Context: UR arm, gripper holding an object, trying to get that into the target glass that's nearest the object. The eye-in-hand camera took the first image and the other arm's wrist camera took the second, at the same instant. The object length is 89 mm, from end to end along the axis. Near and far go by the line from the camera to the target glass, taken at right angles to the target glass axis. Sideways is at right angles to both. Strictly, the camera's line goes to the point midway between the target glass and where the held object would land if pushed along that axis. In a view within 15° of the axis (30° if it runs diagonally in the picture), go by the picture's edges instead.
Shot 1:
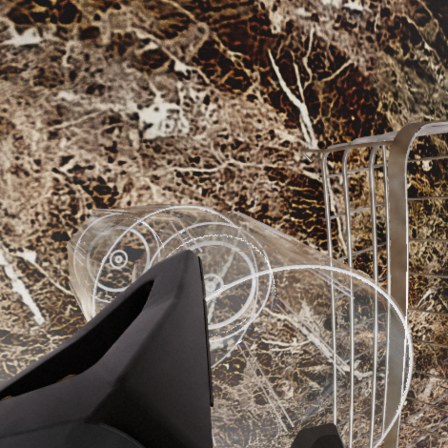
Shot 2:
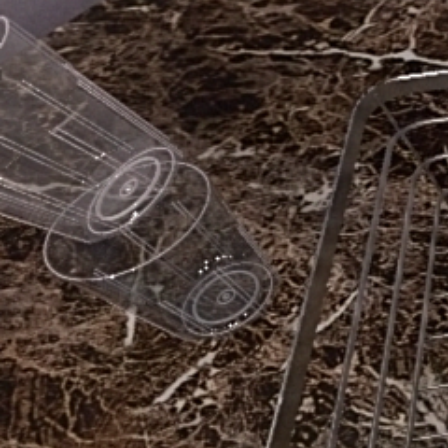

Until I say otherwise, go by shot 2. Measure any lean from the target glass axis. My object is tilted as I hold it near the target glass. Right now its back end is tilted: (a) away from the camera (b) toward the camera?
a

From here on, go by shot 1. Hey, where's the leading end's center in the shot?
(209, 284)

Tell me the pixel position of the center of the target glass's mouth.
(181, 298)

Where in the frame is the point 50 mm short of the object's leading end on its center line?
(243, 341)

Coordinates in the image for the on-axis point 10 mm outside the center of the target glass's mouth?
(191, 304)

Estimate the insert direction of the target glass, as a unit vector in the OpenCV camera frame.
[-0.44, -0.30, 0.85]

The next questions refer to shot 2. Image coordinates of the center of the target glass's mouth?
(129, 217)

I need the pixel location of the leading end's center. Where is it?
(132, 189)

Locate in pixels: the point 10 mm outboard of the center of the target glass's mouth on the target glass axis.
(115, 206)

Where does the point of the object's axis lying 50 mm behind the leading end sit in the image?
(27, 136)

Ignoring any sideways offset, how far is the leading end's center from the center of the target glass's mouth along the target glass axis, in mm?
13.3 mm

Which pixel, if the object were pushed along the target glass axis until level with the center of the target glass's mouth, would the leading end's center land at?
(149, 204)

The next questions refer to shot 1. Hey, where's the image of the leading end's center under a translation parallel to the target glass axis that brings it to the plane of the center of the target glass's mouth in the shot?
(195, 277)
